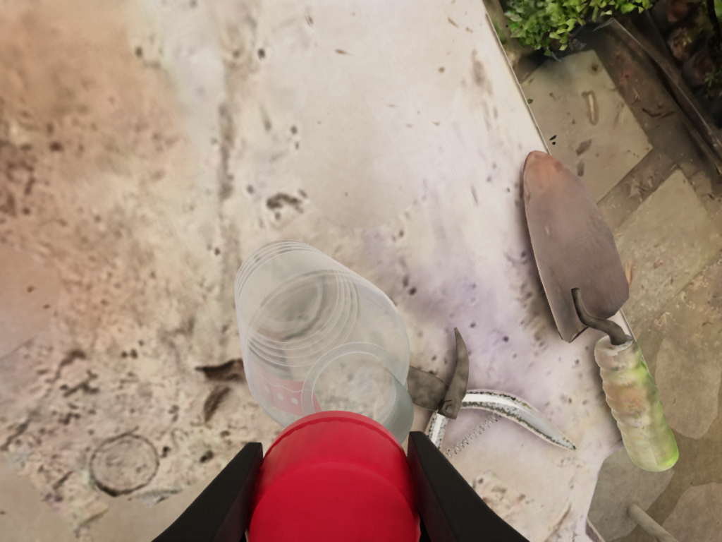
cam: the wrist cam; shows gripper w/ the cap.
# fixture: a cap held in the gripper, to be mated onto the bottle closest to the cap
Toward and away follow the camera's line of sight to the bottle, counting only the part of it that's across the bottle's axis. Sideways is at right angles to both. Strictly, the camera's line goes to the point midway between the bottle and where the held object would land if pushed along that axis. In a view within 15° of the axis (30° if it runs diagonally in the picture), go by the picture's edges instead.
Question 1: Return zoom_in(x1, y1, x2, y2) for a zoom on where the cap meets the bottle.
zoom_in(120, 182, 480, 542)
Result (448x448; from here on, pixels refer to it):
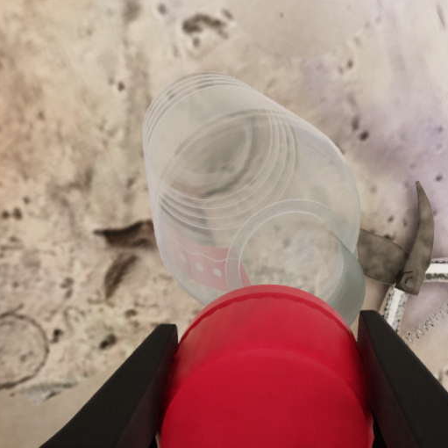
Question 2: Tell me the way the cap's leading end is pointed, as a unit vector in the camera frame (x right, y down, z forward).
[-0.02, -0.17, 0.98]
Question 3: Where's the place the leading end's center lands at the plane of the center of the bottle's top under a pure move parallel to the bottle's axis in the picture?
(239, 298)
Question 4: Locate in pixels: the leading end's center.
(268, 372)
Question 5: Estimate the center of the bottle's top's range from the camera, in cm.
14.5 cm
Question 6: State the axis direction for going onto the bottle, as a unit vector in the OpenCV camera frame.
[-0.26, -0.15, 0.95]
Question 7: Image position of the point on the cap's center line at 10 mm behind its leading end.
(266, 409)
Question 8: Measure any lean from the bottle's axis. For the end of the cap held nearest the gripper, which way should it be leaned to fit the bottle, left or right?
right
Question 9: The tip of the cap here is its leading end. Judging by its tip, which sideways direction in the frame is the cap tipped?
Right
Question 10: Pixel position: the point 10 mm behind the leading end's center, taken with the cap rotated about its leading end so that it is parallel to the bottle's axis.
(282, 407)
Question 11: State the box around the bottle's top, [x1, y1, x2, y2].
[256, 239, 365, 347]
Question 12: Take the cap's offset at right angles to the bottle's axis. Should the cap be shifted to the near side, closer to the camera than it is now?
No
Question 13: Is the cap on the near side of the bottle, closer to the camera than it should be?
Yes
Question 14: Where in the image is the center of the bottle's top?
(312, 294)
